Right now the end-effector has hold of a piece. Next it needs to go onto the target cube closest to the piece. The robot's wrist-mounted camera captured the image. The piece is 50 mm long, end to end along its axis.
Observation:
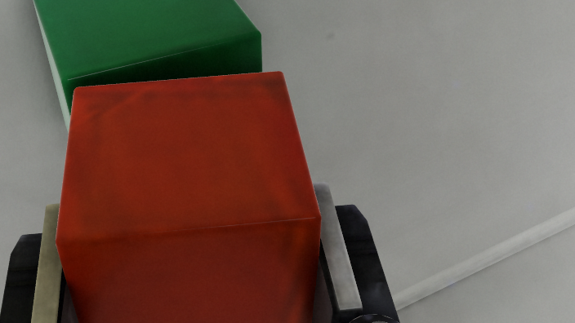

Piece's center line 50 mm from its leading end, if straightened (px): (259, 299)
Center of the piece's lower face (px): (187, 156)
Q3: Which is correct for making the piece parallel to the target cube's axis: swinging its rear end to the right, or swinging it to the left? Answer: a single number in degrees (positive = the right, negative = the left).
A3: 14
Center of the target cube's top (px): (176, 135)
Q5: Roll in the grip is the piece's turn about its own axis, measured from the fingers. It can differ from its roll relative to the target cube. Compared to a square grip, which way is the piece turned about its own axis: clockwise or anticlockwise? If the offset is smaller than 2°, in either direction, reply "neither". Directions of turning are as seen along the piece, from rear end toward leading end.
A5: neither
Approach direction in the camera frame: [-0.35, -0.61, 0.71]
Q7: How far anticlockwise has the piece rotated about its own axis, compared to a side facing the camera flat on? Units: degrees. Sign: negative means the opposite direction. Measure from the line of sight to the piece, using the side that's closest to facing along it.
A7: 1
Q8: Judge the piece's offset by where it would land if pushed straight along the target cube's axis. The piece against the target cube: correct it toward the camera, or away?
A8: toward the camera
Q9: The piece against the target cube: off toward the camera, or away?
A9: away
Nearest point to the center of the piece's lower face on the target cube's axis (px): (184, 151)
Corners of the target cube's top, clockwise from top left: (60, 80), (263, 31), (267, 178), (97, 227)
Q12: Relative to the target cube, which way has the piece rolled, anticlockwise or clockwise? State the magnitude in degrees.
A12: Clockwise, 1°
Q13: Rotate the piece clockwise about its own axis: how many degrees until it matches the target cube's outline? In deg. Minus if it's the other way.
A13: -1
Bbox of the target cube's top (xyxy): [60, 31, 267, 227]
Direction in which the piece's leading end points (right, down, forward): [-0.10, -0.66, 0.75]
